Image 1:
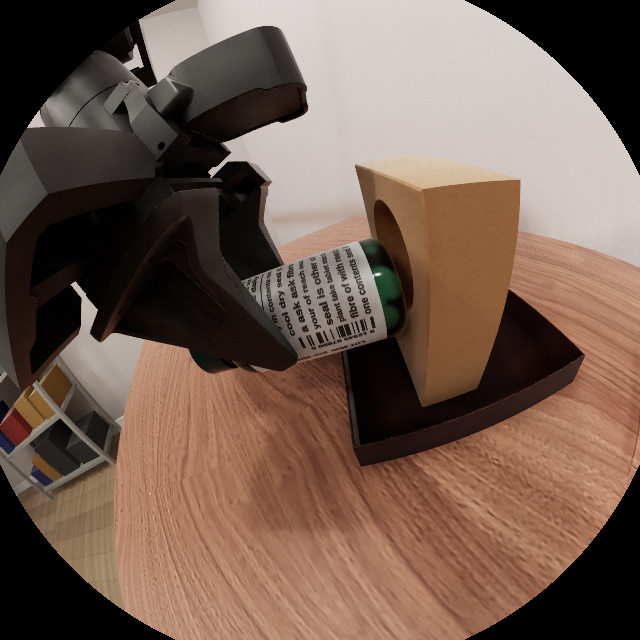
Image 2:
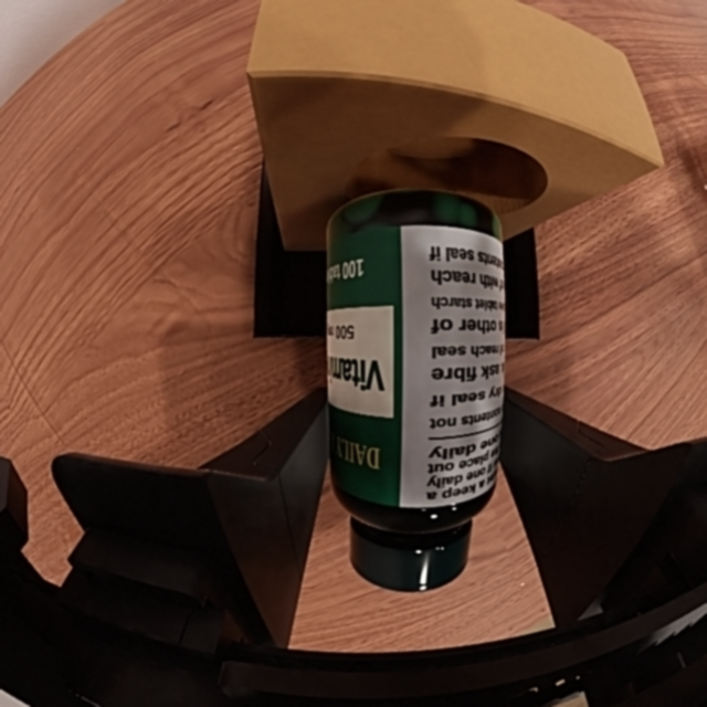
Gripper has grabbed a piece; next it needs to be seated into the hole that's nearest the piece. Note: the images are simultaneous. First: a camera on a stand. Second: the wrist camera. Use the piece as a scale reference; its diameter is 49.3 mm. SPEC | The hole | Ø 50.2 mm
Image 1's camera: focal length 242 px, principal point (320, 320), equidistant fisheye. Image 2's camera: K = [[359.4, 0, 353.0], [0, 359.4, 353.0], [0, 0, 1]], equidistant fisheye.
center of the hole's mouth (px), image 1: (391, 255)
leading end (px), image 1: (392, 283)
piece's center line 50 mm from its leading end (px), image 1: (295, 313)
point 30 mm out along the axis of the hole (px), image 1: (326, 273)
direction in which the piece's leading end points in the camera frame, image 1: [0.95, -0.28, -0.15]
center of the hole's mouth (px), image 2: (446, 189)
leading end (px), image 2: (413, 214)
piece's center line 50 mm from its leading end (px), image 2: (415, 389)
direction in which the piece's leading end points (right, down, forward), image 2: [-0.01, -1.00, -0.06]
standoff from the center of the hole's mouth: 0.8 mm
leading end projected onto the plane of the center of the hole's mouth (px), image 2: (413, 211)
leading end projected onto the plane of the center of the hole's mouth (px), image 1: (393, 283)

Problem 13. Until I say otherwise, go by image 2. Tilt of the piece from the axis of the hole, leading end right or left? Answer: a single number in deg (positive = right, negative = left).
0

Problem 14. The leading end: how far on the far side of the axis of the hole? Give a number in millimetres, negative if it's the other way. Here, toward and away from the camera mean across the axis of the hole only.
15.2

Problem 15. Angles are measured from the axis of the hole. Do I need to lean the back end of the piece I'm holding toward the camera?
Yes.

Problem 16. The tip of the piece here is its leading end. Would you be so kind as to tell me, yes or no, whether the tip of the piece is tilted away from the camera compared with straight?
No
